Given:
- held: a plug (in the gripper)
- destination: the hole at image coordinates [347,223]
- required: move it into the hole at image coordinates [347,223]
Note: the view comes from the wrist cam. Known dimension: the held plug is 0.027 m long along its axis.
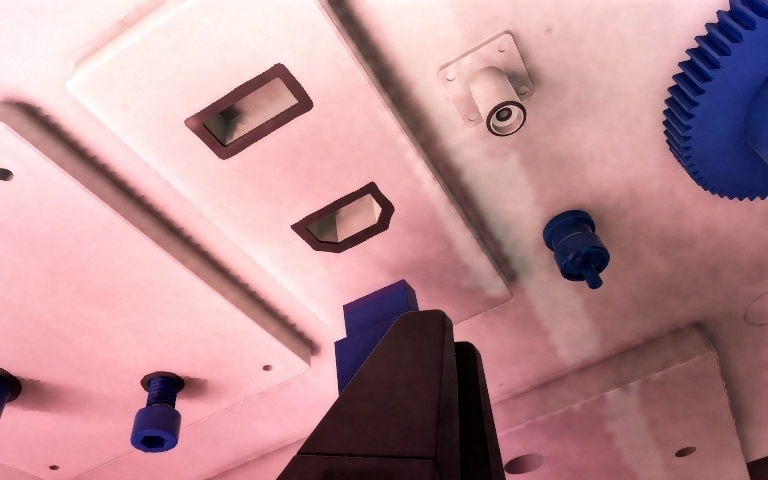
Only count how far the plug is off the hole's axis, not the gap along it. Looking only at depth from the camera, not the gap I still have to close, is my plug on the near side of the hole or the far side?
It's on the far side.
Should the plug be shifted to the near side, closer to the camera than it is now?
Yes
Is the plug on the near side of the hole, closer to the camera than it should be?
No
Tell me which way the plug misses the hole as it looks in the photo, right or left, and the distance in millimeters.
Right, 5 millimeters
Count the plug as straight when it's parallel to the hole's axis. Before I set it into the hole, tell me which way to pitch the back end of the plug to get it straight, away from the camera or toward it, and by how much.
Toward the camera by 5.2°
